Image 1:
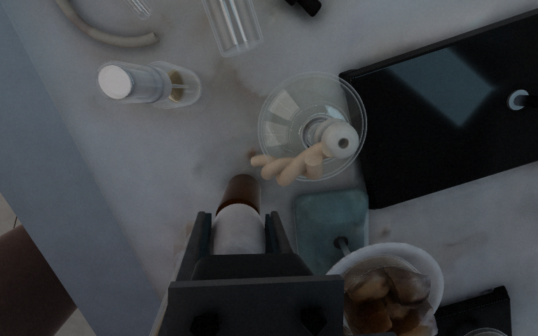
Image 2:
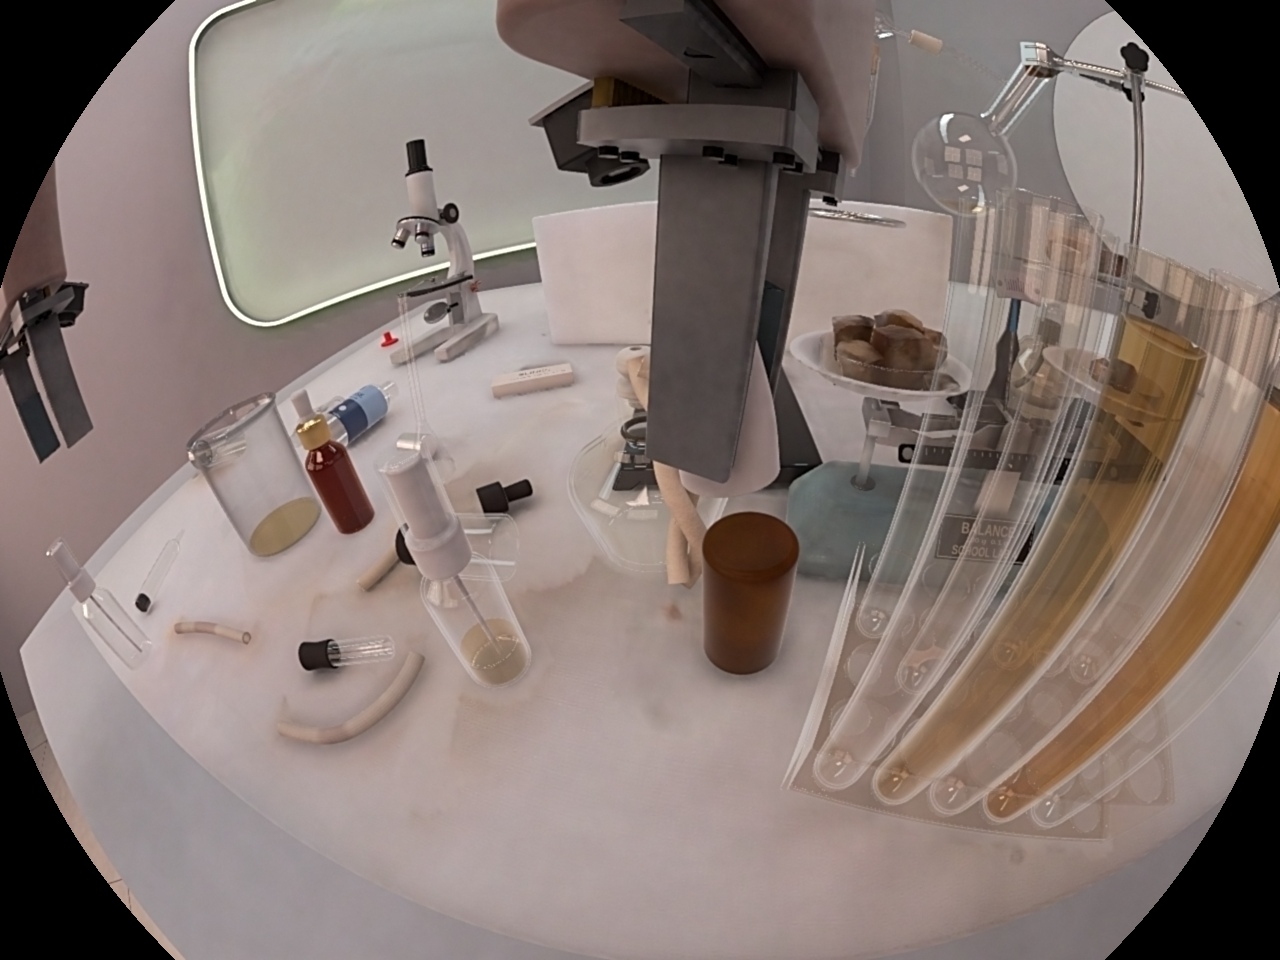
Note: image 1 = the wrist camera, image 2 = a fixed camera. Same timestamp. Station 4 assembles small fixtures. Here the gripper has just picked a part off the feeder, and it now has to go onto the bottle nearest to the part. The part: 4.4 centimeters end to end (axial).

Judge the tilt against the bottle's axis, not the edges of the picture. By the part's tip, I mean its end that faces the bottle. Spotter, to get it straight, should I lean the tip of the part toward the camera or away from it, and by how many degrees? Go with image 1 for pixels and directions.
Toward the camera, 10°
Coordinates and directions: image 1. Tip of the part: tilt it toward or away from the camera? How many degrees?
Toward, 10°
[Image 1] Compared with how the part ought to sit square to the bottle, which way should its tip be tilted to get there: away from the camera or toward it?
Toward it
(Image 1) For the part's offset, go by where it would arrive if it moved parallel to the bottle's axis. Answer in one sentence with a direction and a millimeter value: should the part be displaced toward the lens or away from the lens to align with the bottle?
It should be displaced 8.4 mm away from the lens.
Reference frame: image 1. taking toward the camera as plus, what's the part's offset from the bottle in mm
+8.4 mm
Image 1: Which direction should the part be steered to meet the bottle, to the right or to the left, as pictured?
It should be steered to the left.
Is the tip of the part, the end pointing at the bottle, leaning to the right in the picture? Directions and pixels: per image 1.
No
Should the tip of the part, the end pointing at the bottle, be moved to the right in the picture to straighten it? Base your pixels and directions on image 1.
Yes
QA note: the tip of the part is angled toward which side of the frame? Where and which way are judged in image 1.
Left
